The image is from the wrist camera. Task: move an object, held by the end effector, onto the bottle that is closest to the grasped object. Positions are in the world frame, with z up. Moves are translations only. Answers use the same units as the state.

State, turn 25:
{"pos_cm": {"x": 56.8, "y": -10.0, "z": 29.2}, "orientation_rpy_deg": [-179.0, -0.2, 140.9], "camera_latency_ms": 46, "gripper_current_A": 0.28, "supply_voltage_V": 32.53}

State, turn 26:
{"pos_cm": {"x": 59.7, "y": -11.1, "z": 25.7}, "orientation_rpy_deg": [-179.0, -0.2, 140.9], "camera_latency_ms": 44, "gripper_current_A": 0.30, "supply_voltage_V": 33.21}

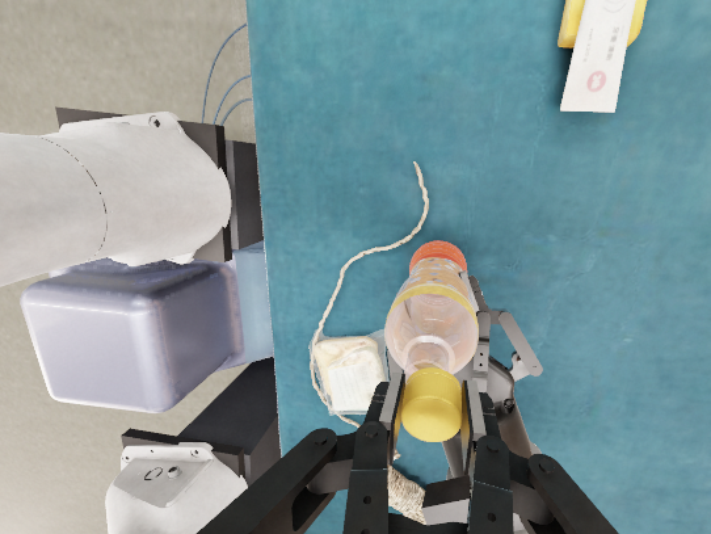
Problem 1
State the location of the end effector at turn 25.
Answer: {"x": 56.8, "y": -10.0, "z": 29.2}
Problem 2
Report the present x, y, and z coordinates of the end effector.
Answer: {"x": 59.7, "y": -11.1, "z": 25.7}
